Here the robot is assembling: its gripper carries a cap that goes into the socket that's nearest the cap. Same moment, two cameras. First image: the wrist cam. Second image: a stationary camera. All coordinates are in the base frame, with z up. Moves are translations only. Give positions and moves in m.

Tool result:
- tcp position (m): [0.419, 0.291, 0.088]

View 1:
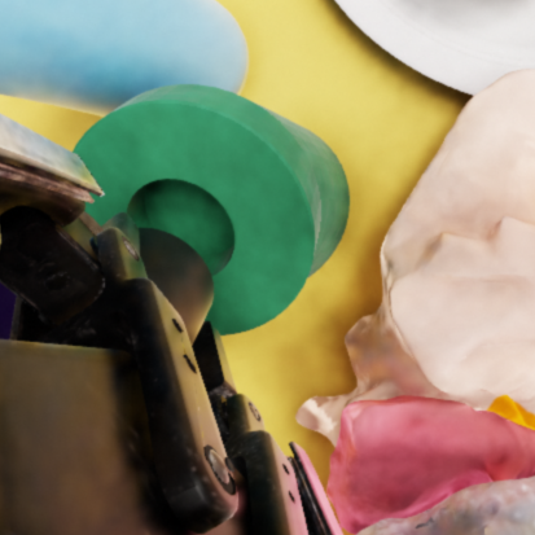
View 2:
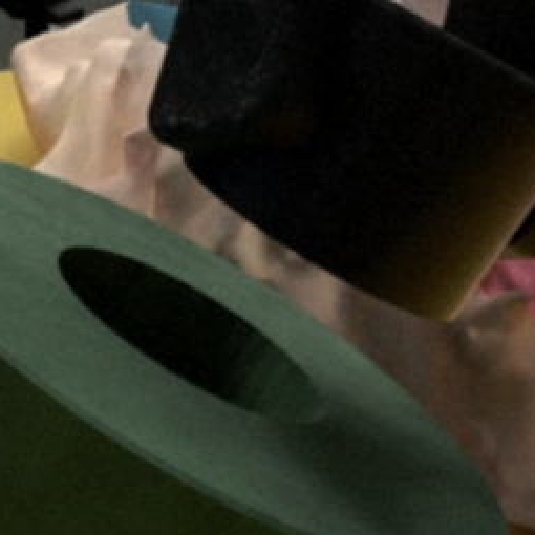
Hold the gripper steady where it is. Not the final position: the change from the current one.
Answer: [0.000, 0.000, 0.000]
